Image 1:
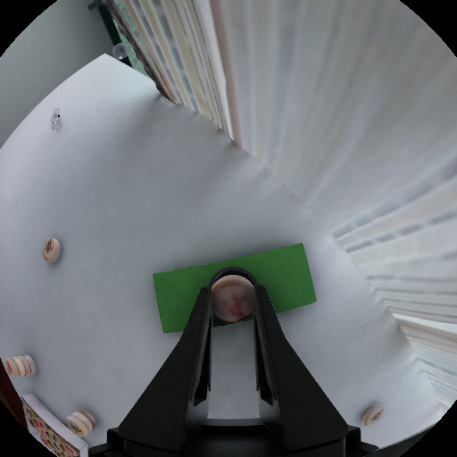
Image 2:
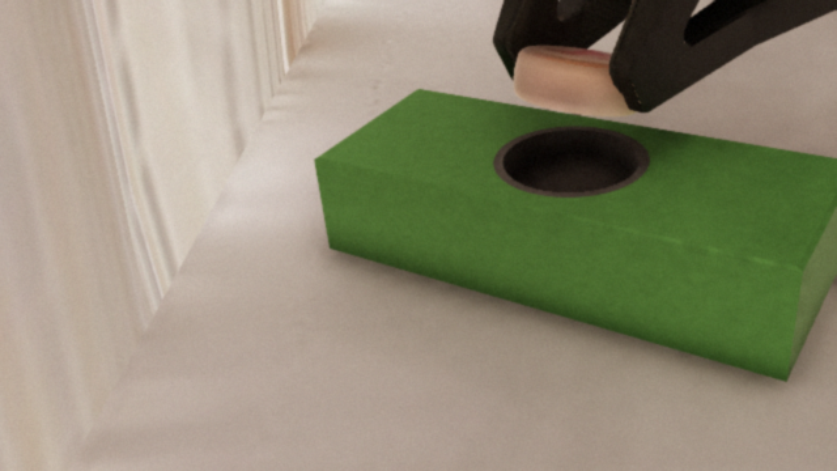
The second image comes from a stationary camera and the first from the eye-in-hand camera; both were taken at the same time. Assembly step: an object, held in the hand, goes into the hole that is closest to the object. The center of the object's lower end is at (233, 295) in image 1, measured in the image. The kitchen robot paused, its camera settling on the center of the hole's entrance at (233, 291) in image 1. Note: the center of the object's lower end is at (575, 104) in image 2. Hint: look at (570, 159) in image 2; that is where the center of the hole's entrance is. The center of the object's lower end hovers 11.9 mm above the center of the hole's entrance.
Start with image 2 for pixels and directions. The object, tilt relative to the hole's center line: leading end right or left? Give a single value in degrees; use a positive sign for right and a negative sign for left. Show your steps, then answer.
Leading end at (575, 104)
10 mm back along its center line: (583, 55)
If it were straight, that would be at (575, 57)
The difference has a component of 8.8 px right
At about 5.07 px/mm, that's 8.8 / 5.07 = 1.7 mm
Its back end leans asin(1.7 / 10) = 10° that way, so its leading end points left
Answer: -10

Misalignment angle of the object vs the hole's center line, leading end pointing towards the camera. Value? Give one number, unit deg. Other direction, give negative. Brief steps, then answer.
If it were straight, the object would be seen about 66° from end-on
It's seen about 80° from end-on
Its back end leans 80 - 66 = 14° away from the camera, so its leading end points towards the camera
Answer: 14

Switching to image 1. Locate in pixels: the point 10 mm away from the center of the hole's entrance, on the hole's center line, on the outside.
(233, 292)

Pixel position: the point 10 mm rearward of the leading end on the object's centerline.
(233, 302)

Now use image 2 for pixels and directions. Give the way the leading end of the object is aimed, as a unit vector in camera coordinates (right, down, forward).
[-0.11, 0.94, 0.33]

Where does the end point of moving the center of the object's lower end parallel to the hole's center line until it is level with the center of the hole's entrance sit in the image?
(576, 155)

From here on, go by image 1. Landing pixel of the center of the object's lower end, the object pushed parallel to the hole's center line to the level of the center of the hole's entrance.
(233, 294)
